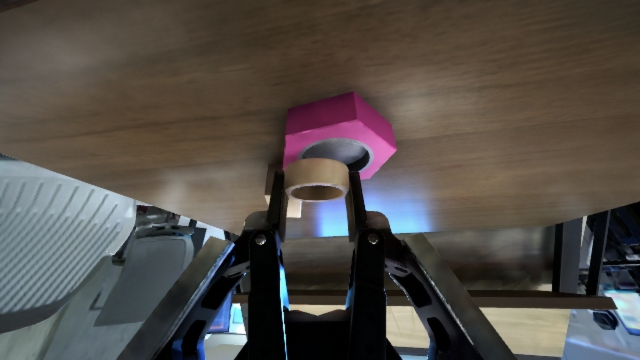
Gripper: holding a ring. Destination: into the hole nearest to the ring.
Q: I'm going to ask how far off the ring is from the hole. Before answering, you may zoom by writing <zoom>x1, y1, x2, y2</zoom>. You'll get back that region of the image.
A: <zoom>210, 70, 420, 280</zoom>
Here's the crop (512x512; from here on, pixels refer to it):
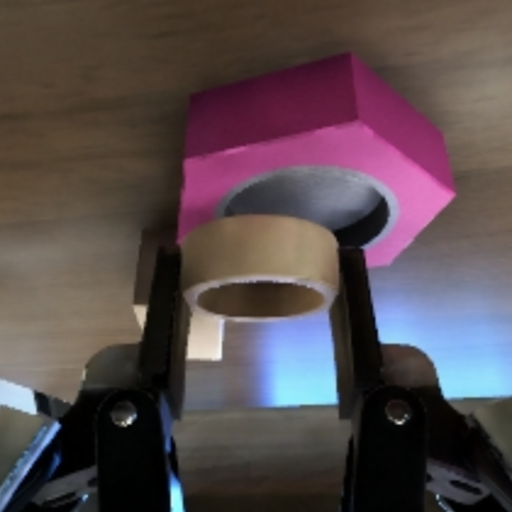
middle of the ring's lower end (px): (259, 248)
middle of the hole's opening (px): (305, 222)
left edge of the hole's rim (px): (223, 225)
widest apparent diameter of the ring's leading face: 157 px
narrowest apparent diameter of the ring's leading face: 61 px
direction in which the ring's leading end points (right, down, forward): [-0.02, -0.94, 0.35]
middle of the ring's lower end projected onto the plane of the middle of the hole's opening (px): (259, 229)

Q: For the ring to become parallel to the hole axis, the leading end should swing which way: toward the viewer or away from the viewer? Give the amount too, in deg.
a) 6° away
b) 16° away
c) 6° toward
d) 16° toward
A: a

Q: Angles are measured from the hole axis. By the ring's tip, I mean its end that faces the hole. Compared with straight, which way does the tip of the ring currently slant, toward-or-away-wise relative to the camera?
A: Toward the camera

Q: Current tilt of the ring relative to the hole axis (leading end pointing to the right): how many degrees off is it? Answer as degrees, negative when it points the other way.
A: 0

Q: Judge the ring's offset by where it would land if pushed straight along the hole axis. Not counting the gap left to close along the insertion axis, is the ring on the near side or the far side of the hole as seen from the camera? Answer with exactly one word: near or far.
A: far

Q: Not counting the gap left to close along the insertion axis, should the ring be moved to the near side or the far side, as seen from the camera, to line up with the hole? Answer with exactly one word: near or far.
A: near
